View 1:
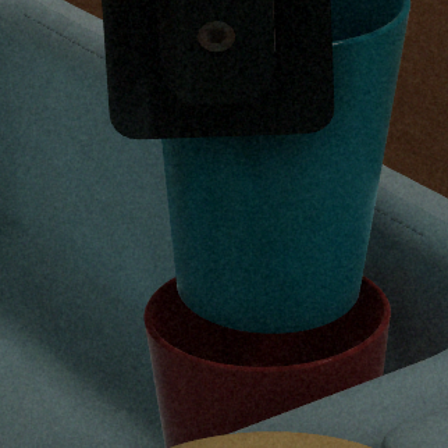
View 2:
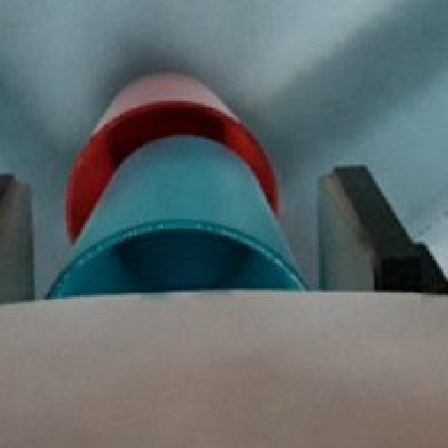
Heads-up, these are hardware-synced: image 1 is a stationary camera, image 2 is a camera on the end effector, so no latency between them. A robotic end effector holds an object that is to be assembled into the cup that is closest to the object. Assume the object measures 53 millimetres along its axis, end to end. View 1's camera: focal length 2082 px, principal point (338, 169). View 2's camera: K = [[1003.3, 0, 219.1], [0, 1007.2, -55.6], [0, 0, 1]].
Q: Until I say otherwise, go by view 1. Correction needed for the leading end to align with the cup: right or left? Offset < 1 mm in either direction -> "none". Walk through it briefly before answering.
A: Leading end at (268, 286), cup at (267, 309)
Gap along the axis ≈ 3.3 mm
Pushed straight in, it lands at (268, 303)
Its miss has a component of 1.5 px right
Scale that way ≈ 5.9 px/mm
Offset = 1.5 / 5.9 = 0.3 mm
Answer: none

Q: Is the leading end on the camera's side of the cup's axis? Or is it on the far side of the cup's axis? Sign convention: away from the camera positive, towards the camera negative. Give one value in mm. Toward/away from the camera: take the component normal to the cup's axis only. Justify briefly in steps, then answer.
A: View 1: leading end at (268, 286), cup at (267, 309)
View 2: leading end at (183, 213), cup at (172, 207)
Let g be the gap along the axis, d the offset away from view 1's camera, and s the offset to the right in view 1
s ≈ 0.2 mm
In view 1 it looks 3.9 mm out along the axis: 0.89 g + 0.47 d = 3.9
In view 2 it looks 2.0 mm across the axis (right is positive): 1.0 d - 0.06 s = 2.0
Solving: g = 3.3 mm, d = 2.0 mm
Answer: +2.0

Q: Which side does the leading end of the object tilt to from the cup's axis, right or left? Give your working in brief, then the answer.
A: Leading end at (268, 286)
20 mm back along its center line: (272, 181)
If it were straight, that would be at (266, 178)
The difference has a component of 6.0 px right
At about 6.06 px/mm, that's 6.0 / 6.06 = 1.0 mm
Its back end leans asin(1.0 / 20) = 3° that way, so its leading end points left
Answer: left

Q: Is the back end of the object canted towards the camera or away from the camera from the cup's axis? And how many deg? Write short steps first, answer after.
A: If it were straight, the object would be seen about 63° from end-on
It's seen about 60° from end-on
Its back end leans 63 - 60 = 3° towards the camera, so its leading end points away from the camera
Answer: towards, 3°
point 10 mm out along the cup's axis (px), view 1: (266, 256)
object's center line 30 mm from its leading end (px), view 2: (181, 286)
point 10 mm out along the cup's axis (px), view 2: (174, 225)
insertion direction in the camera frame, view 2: [-0.08, -0.08, 0.99]
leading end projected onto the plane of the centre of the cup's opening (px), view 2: (182, 207)
